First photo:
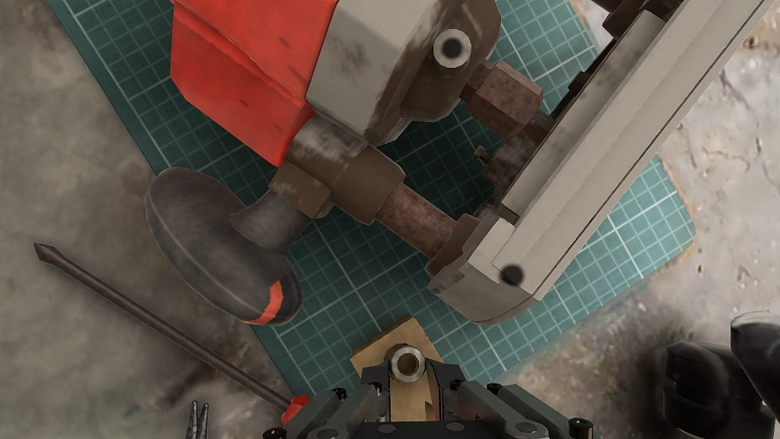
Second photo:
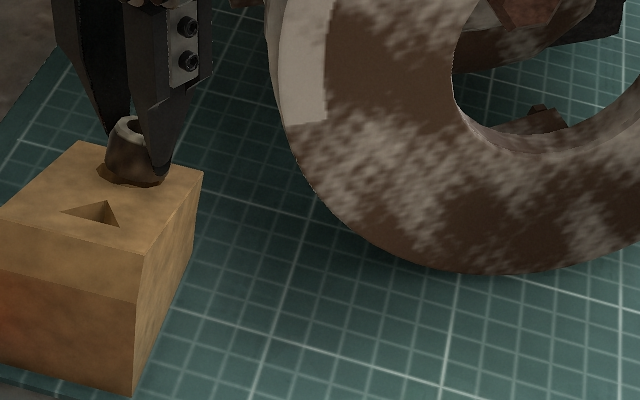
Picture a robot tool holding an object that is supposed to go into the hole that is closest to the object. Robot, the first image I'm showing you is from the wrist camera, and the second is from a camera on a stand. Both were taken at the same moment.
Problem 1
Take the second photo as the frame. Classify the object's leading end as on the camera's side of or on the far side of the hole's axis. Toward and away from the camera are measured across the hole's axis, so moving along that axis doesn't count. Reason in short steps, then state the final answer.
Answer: Leading end at (136, 167), hole at (130, 174)
Gap along the axis ≈ 3.6 mm
Pushed straight in, it lands at (134, 178)
Its miss has a component of 3.6 px towards the camera
Scale that way ≈ 1.3 px/mm
Offset = 3.6 / 1.3 = 2.8 mm
=> Camera's side
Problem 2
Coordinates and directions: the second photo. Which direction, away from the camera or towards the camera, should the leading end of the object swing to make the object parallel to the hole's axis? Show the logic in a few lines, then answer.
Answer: Leading end at (136, 167)
10 mm back along its center line: (143, 136)
If it were straight, that would be at (141, 135)
The difference has a component of 0.8 px towards the camera
At about 1.2 px/mm, that's 0.8 / 1.2 = 0.7 mm
Its rear end leans asin(0.7 / 10) = 4° that way, so its leading end points away from the camera
=> Towards
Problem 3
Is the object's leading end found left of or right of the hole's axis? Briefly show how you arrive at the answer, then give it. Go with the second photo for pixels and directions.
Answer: Leading end at (136, 167), hole at (130, 174)
Gap along the axis ≈ 3.6 mm
Pushed straight in, it lands at (134, 178)
Its miss has a component of 4.7 px right
Scale that way ≈ 3.42 px/mm
Offset = 4.7 / 3.42 = 1.4 mm
=> Right
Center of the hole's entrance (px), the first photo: (401, 362)
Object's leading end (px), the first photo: (406, 364)
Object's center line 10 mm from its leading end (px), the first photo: (407, 364)
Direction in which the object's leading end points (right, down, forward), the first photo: [-0.01, 0.31, 0.95]
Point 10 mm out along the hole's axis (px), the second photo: (135, 143)
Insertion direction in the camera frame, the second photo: [-0.21, 0.90, 0.37]
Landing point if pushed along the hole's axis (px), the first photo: (407, 364)
